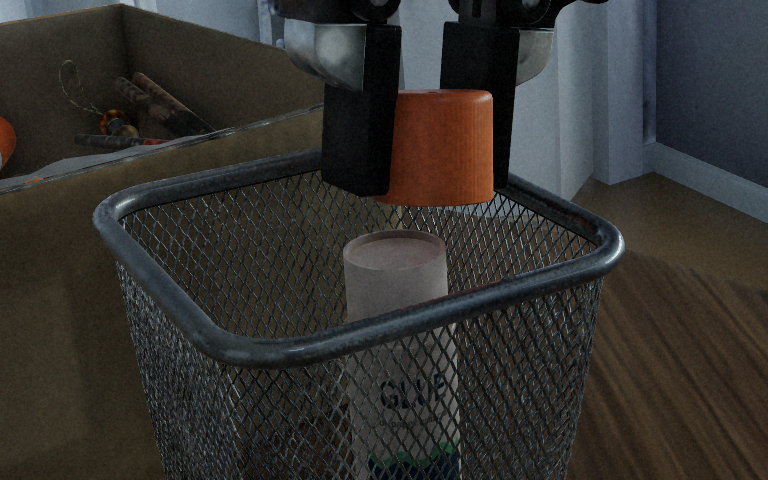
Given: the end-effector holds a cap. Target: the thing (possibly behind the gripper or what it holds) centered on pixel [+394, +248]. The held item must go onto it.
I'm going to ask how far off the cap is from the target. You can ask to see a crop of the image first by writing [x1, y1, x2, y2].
[240, 20, 600, 380]
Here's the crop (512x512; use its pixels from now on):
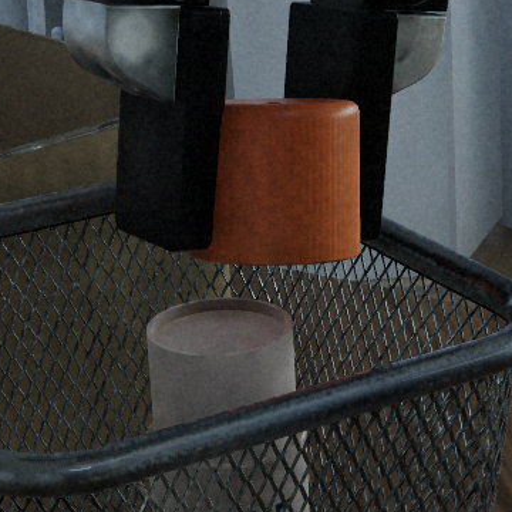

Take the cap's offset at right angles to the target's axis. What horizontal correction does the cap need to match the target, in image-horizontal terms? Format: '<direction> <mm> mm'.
left 9.5 mm

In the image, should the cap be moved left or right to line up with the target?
Left

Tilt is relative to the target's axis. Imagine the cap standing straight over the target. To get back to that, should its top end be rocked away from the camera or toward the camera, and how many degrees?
Toward the camera, 14 degrees.

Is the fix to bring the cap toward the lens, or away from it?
Toward the lens, 2.1 mm.

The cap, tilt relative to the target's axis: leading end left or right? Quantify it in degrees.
Left, 3 degrees

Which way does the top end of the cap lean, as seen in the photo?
Right

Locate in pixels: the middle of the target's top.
(219, 325)

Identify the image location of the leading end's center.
(274, 254)

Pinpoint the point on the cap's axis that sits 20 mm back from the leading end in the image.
(273, 129)

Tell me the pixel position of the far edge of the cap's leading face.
(271, 243)

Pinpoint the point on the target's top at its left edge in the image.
(145, 329)

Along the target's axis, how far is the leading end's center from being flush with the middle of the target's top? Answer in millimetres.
11.1 mm

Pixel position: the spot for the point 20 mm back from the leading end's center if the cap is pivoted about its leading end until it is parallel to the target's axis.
(268, 135)
